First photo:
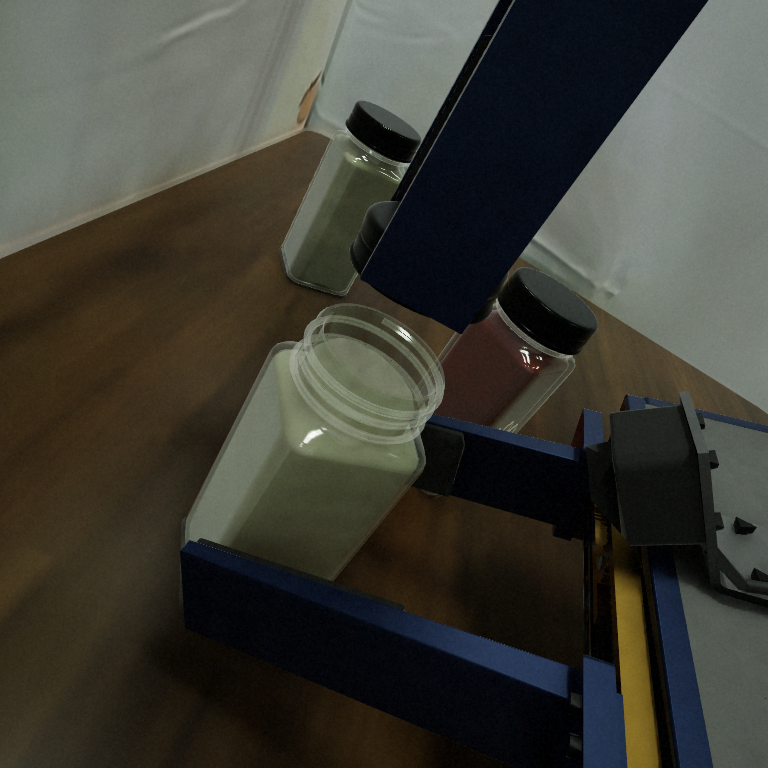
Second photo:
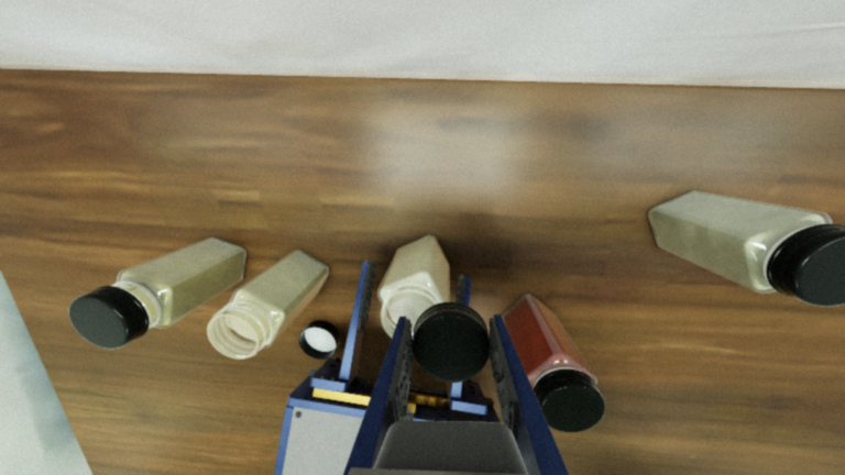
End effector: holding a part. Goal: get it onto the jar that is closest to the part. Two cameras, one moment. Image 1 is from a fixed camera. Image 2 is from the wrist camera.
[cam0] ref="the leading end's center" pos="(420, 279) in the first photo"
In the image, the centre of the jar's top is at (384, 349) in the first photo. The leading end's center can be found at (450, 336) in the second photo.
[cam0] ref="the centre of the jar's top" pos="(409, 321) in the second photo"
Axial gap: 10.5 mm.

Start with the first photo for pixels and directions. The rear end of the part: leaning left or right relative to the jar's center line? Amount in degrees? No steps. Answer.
Left, 7°
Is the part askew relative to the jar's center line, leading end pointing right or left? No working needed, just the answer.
Right
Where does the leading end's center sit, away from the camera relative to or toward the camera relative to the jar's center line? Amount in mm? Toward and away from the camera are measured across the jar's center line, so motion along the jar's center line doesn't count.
Away, 24.0 mm
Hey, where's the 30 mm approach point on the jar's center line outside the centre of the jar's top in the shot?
(449, 247)
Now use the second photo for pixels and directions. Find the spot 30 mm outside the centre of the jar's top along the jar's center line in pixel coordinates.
(402, 358)
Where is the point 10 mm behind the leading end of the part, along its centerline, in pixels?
(450, 346)
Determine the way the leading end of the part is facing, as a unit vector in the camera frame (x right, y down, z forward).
[0.08, -0.19, 0.98]
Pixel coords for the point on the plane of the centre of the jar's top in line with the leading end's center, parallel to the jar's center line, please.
(450, 324)
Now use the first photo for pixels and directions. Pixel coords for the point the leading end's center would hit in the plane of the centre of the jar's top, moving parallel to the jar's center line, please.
(401, 309)
